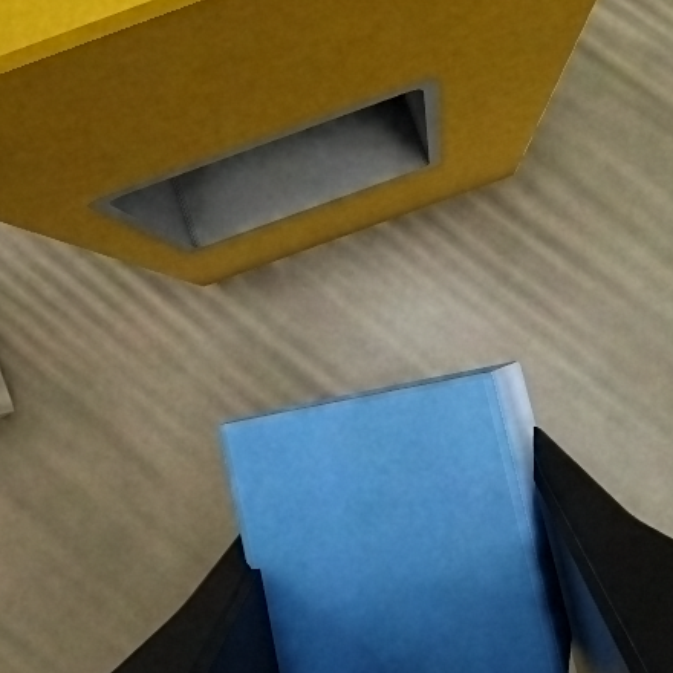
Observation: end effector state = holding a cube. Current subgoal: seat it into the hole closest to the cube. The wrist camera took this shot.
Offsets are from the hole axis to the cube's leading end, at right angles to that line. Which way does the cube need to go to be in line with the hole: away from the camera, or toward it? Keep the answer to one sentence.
It needs to go away from the camera.

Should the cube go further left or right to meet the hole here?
left

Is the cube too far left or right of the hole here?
right

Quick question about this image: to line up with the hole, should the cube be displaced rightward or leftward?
It should be displaced leftward.

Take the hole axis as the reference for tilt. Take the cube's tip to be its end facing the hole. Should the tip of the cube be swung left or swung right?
It should be swung left.

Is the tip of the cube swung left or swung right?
It's swung right.

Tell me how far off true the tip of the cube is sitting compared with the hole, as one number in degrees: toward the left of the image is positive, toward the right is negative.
-8.2°
